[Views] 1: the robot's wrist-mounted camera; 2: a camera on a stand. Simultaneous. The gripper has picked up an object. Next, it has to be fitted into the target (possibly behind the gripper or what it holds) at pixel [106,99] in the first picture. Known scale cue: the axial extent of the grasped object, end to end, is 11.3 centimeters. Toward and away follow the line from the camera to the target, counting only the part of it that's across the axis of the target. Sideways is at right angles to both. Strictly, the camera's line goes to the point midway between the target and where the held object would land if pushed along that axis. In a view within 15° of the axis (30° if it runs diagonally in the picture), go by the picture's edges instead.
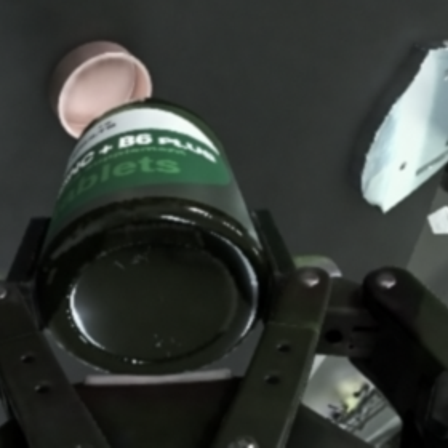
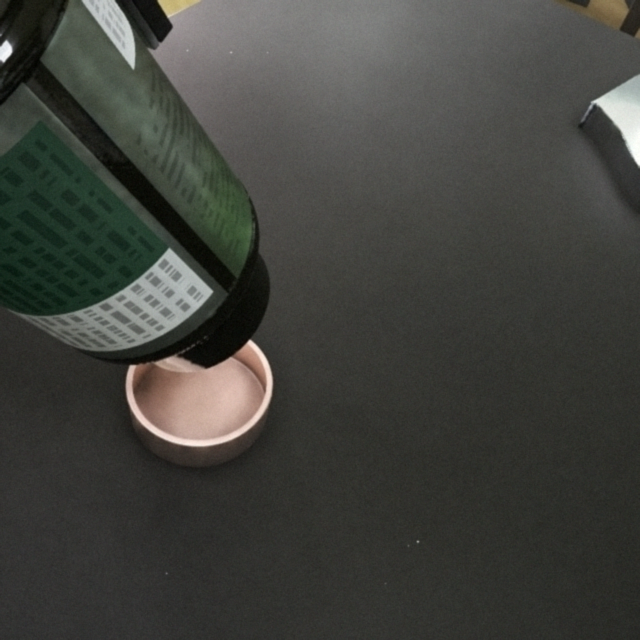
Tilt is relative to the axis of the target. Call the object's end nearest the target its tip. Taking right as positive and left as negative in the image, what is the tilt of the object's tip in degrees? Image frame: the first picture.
14°

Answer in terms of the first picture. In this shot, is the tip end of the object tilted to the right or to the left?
It's tilted to the right.

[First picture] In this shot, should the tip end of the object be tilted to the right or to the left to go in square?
It should be tilted to the left.

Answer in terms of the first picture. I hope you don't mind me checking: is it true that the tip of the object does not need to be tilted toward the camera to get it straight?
No

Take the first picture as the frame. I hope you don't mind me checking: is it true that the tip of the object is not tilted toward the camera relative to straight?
Yes

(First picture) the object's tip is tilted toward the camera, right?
no
